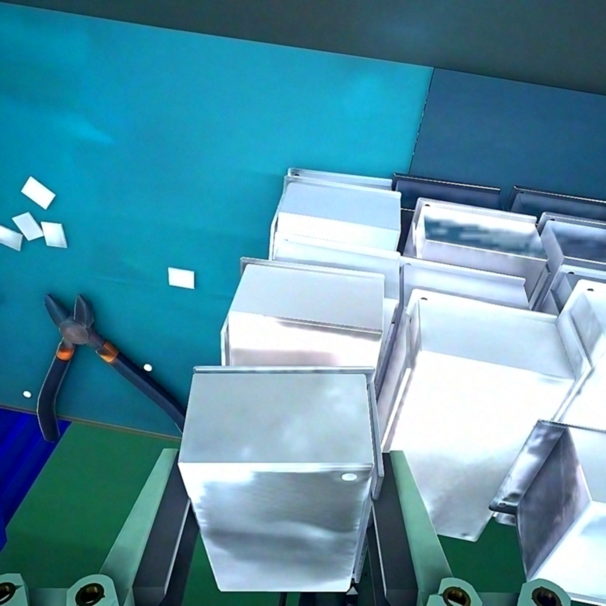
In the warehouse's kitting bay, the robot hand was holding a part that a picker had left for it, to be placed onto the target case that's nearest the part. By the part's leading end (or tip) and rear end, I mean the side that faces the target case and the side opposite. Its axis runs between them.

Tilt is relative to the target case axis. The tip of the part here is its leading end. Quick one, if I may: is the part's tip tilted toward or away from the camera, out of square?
Toward
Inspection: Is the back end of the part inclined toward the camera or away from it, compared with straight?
The back end is inclined 7.7° away from the camera.
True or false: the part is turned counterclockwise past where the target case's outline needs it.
True
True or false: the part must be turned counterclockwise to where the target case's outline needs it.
False
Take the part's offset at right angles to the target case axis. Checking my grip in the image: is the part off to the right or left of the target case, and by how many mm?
Right, 0.7 mm
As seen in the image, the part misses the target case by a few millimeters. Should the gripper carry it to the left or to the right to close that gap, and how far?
To the left, 0.7 mm
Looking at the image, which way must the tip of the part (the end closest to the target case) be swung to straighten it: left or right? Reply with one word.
right
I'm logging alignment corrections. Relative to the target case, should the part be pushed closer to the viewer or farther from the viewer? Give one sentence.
It should be pushed closer to the viewer.
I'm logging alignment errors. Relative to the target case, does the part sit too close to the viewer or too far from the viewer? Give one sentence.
It sits too far from the viewer.
